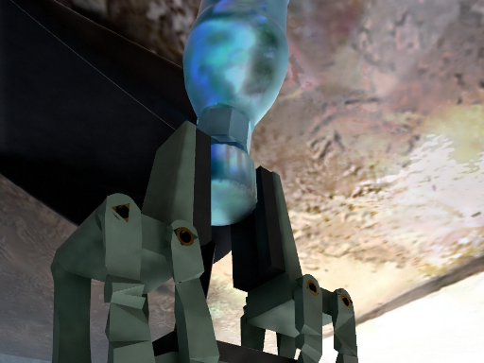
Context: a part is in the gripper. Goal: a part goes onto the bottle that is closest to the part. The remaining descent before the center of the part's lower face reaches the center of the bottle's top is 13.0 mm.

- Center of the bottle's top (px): (221, 152)
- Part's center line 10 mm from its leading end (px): (218, 187)
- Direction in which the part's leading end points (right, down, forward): [-0.04, -0.76, 0.64]
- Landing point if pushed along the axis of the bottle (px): (222, 146)

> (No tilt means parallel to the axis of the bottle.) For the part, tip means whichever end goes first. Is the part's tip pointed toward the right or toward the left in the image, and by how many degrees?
Toward the left, 7°

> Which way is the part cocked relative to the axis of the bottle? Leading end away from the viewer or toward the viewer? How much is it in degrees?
Away, 6°

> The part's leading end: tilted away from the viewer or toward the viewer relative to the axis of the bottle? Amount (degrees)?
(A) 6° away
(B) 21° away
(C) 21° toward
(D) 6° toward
A

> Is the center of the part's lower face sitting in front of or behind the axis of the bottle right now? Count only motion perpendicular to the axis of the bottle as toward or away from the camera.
In front

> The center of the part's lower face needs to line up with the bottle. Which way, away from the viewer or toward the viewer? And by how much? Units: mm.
Away, 4 mm

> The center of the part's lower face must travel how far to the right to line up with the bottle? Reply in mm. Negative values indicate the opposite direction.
0
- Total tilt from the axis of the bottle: 10°
